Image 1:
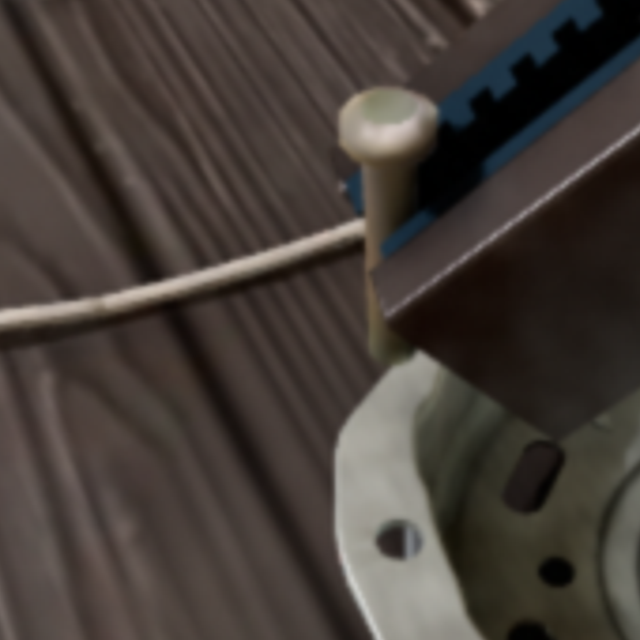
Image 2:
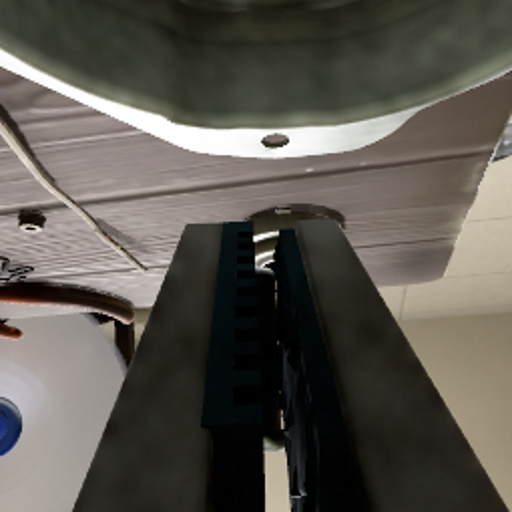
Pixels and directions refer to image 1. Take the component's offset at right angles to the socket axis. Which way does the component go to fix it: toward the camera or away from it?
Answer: Toward the camera, 3 mm.

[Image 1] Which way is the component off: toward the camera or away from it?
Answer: Away from the camera, 3 mm.

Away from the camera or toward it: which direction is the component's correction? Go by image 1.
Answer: Toward the camera.

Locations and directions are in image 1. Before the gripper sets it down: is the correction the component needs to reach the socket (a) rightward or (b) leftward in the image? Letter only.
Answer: a

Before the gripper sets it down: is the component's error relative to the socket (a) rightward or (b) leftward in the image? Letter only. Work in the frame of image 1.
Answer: b

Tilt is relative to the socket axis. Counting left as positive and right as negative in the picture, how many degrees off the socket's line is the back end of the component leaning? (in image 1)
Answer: 3.2°
